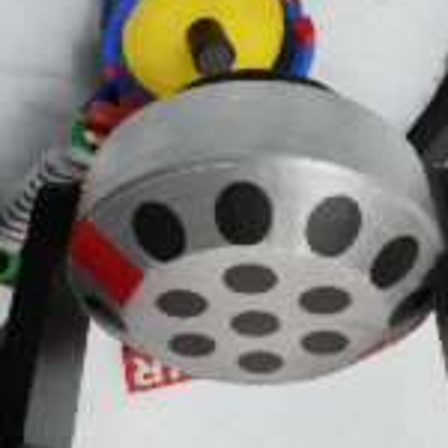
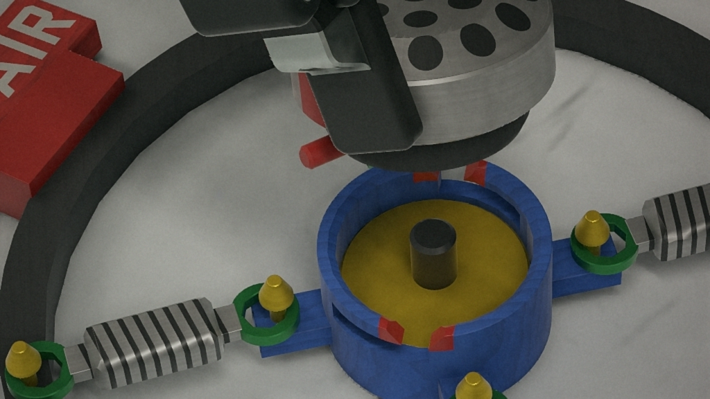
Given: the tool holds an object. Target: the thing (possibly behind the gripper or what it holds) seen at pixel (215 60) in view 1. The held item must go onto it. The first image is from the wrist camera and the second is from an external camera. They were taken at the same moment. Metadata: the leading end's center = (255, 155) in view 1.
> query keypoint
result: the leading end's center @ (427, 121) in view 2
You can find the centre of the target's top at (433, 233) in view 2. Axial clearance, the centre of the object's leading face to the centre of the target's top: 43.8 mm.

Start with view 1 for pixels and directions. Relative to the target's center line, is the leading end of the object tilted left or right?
Right

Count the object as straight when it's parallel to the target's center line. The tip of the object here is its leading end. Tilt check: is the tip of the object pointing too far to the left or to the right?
right

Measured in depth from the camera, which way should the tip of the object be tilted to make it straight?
Away from the camera

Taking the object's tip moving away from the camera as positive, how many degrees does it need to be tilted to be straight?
6°

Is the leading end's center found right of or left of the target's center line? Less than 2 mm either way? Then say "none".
none

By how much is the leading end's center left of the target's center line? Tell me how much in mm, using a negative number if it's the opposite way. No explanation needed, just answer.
0.0
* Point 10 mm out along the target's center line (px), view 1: (222, 77)
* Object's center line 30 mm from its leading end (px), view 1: (255, 293)
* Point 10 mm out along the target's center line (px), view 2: (431, 209)
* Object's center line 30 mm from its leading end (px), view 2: (418, 12)
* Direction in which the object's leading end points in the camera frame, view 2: [0.09, 0.84, 0.54]
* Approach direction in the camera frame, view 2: [0.06, 0.63, 0.77]
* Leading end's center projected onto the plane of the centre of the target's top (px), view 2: (433, 233)
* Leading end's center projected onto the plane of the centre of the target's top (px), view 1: (215, 59)
